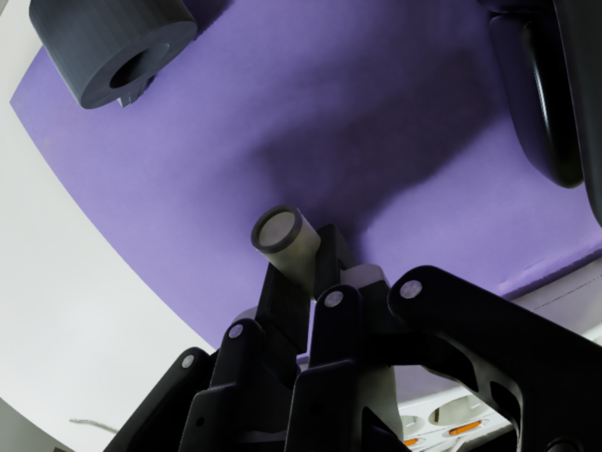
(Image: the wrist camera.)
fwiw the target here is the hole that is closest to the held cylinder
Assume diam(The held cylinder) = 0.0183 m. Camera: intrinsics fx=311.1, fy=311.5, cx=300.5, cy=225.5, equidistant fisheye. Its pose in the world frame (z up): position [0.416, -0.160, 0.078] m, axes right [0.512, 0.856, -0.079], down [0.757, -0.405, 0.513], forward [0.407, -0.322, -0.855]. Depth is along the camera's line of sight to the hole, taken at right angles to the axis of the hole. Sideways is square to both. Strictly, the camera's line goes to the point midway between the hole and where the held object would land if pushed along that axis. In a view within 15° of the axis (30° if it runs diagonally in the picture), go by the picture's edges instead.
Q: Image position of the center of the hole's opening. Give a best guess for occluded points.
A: [139, 66]
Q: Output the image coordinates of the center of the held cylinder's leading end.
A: [273, 225]
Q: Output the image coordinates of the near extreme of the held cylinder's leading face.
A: [286, 239]
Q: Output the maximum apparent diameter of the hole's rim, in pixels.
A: 72
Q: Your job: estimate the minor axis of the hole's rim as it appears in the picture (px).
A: 20
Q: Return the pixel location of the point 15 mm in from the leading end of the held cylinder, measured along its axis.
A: [297, 251]
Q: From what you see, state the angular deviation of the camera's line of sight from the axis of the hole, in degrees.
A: 72.9
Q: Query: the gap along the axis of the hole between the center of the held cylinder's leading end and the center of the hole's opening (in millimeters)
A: 62.3
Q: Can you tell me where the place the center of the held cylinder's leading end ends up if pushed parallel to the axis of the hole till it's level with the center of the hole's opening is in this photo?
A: [155, 55]
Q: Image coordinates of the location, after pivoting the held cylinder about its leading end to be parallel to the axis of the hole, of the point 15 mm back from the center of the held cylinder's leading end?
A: [298, 259]
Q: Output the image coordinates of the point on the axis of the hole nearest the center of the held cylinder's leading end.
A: [259, 236]
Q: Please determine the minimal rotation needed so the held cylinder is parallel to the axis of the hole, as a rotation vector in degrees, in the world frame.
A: [0, -16, 1]
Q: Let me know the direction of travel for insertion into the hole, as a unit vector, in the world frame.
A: [-1.00, 0.00, 0.00]
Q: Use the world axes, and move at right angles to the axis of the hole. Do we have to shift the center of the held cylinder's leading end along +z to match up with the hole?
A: Yes
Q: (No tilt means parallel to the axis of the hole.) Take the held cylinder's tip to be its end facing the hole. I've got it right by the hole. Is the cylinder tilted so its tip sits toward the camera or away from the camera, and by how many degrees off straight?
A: Tip toward the camera, 15.2°
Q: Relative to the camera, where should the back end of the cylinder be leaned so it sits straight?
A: Toward the camera
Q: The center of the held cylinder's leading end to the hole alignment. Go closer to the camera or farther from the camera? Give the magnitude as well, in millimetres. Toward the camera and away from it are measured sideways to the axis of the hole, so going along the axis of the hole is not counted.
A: 0.4 mm closer
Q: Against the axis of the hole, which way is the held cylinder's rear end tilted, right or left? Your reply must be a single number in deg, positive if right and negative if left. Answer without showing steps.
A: 6.1
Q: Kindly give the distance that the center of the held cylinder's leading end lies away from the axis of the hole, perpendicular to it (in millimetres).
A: 5.4
